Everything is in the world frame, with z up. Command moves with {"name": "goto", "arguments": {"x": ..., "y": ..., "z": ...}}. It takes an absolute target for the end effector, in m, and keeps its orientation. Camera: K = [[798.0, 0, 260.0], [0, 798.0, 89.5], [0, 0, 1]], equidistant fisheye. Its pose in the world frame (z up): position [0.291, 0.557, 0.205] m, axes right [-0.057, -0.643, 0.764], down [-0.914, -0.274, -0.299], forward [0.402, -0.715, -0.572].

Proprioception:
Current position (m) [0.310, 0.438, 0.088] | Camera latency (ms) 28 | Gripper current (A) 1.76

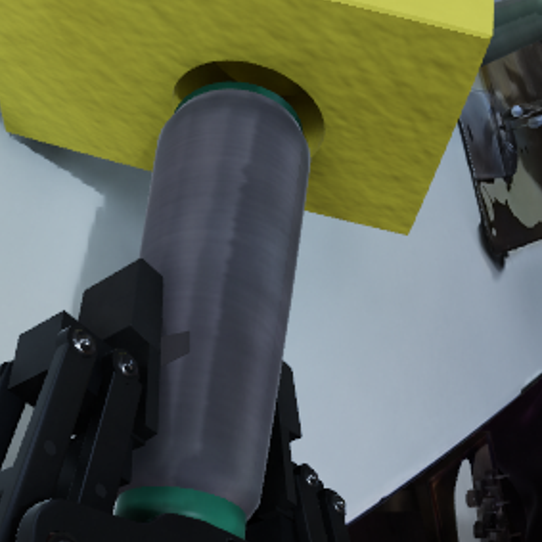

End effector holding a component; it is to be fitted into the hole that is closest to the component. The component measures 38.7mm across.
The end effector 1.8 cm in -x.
{"name": "goto", "arguments": {"x": 0.292, "y": 0.438, "z": 0.088}}
